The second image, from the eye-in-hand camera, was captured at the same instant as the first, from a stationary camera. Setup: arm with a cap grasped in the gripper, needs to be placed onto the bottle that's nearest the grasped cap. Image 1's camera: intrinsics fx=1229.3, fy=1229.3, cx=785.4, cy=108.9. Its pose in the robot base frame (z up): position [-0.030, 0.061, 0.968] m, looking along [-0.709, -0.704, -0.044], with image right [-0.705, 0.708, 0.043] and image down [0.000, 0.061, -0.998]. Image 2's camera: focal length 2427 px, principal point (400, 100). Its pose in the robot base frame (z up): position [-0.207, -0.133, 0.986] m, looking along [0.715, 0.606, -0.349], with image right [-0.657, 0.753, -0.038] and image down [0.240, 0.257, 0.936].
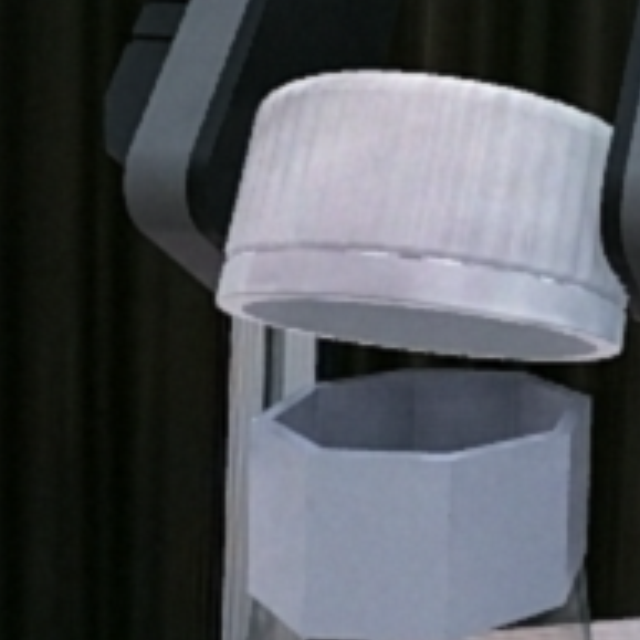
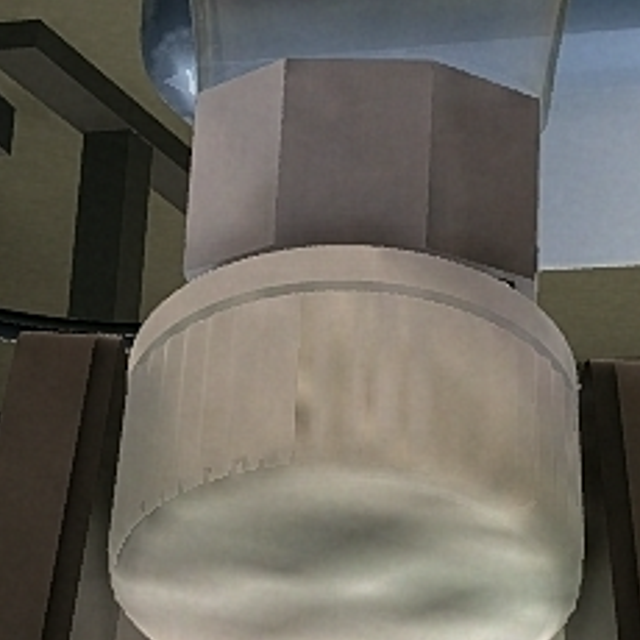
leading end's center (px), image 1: (425, 332)
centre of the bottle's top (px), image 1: (430, 408)
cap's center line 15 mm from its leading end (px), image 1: (456, 153)
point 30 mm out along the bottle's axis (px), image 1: (441, 34)
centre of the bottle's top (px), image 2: (364, 297)
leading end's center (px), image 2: (352, 381)
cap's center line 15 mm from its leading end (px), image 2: (345, 569)
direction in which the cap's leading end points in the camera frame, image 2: [0.02, -0.75, 0.66]
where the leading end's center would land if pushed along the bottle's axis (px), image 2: (356, 297)
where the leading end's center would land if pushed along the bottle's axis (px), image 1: (423, 407)
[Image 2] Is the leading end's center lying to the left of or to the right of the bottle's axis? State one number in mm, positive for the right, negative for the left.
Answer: -0.6
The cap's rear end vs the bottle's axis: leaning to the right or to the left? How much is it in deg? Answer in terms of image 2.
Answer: 0°
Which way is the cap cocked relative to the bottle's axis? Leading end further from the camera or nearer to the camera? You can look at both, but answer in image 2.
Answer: further
